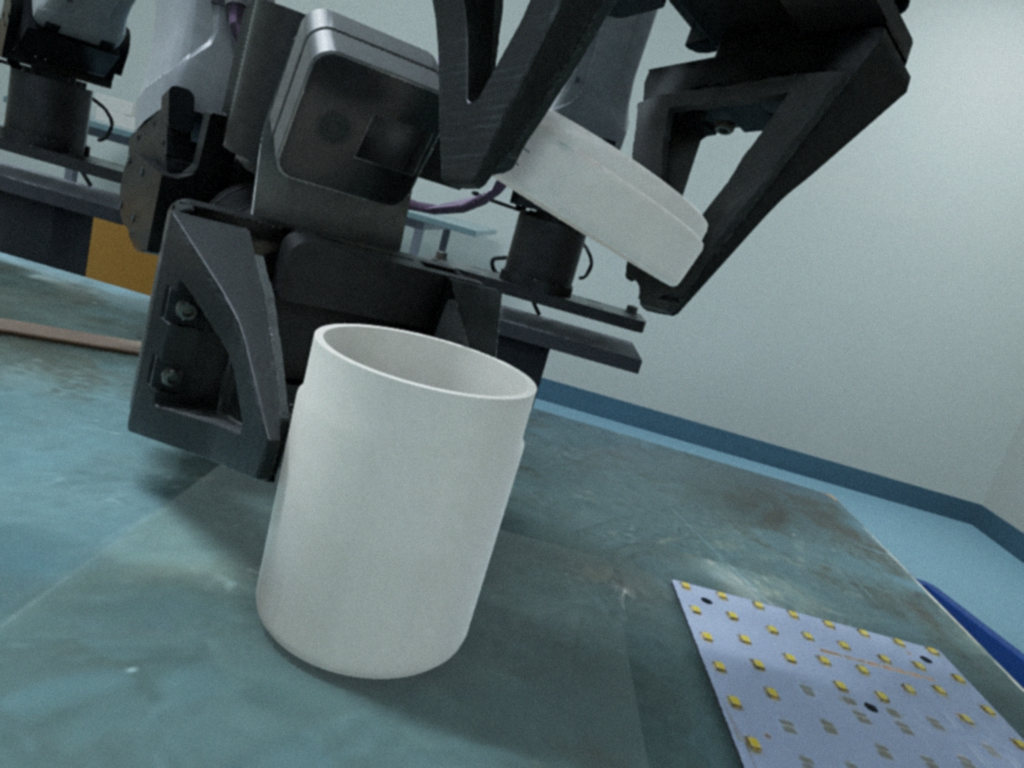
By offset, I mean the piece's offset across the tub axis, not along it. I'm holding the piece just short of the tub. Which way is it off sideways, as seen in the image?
Right.
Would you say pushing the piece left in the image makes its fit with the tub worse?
No
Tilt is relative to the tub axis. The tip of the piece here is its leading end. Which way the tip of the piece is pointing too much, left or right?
It points too much to the left.
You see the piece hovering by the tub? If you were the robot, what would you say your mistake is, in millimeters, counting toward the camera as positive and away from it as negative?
-5.2 mm
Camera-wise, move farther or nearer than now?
Nearer
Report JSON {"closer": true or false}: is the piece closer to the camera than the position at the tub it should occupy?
{"closer": false}
